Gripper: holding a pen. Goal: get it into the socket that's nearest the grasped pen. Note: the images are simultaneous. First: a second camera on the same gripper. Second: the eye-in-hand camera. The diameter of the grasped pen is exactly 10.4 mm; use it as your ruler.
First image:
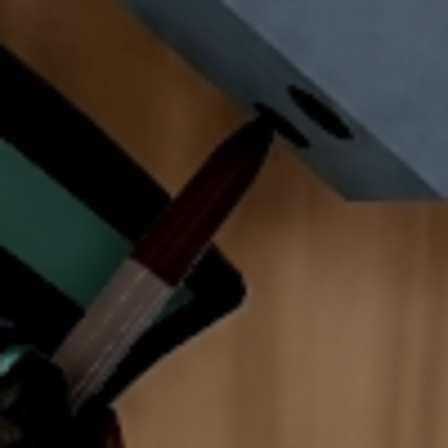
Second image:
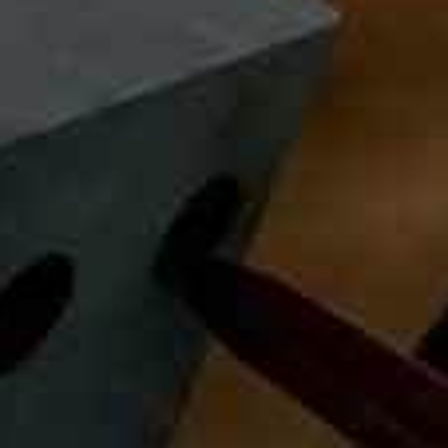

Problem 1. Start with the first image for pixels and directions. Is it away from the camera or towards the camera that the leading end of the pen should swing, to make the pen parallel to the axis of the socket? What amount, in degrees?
Towards, 2 deg

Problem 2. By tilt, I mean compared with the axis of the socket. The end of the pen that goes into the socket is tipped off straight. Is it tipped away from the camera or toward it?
away

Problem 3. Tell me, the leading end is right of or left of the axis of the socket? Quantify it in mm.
Left, 2.5 mm

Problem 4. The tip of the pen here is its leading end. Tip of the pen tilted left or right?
Left

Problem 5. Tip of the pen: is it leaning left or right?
Left.

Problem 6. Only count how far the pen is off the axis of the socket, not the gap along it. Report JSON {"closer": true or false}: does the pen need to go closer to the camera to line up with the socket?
{"closer": false}

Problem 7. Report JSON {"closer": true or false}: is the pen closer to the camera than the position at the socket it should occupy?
{"closer": true}
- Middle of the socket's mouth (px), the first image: (281, 125)
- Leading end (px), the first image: (269, 117)
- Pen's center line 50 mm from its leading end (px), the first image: (93, 349)
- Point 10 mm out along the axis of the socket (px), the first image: (246, 168)
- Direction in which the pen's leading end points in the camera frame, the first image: [0.60, -0.79, 0.16]
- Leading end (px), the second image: (180, 265)
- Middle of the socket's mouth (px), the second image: (197, 231)
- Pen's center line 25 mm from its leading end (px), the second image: (388, 406)
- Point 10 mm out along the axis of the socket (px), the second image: (278, 287)
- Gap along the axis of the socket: 0.8 mm
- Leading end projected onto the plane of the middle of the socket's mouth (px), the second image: (174, 261)
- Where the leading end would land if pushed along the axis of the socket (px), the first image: (272, 114)
